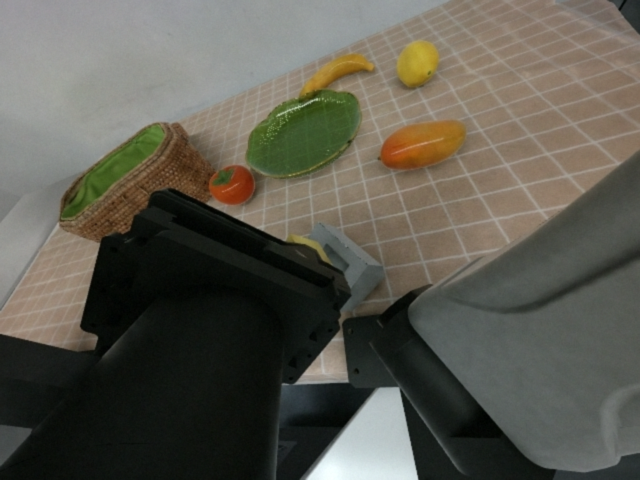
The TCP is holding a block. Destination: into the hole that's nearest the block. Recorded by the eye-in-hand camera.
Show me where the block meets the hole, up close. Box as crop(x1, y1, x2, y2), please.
crop(250, 210, 380, 340)
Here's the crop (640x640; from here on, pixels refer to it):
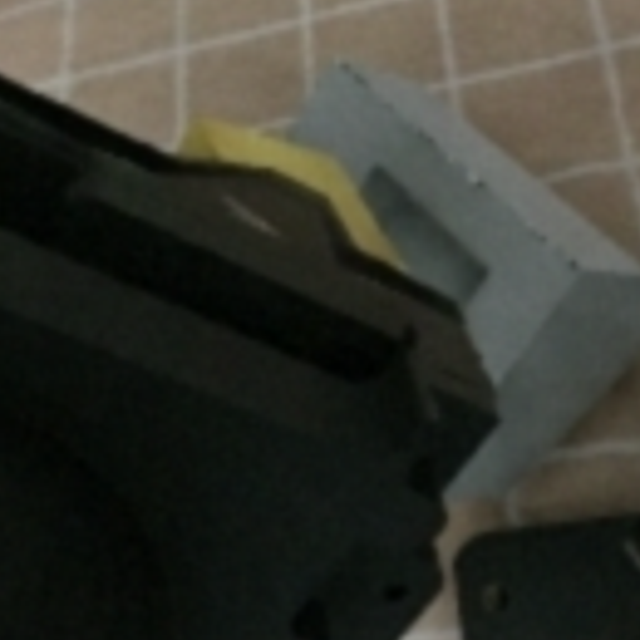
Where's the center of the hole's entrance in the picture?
(385, 283)
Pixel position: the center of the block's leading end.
(320, 276)
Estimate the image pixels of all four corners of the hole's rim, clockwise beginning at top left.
(376, 161), (494, 271), (393, 412), (291, 294)
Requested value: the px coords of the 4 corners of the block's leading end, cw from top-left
(334, 156), (411, 268), (304, 407), (245, 283)
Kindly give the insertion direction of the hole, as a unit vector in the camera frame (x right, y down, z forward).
[0.62, 0.14, 0.77]
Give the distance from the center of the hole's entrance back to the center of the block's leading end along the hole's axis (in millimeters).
30.5
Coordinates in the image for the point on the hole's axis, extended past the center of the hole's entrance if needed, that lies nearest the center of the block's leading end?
(296, 279)
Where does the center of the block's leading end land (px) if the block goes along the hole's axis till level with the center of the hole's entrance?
(408, 281)
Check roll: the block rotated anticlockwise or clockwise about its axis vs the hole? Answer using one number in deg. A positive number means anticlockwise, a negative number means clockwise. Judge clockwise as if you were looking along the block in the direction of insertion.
-3
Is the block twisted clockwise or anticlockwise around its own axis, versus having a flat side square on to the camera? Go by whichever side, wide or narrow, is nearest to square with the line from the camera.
Clockwise
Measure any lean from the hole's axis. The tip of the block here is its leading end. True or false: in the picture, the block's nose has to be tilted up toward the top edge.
True
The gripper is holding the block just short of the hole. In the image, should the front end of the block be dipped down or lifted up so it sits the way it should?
up
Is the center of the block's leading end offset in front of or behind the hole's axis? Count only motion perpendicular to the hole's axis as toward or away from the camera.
In front
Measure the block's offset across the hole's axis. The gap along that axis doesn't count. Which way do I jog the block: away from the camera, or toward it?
away
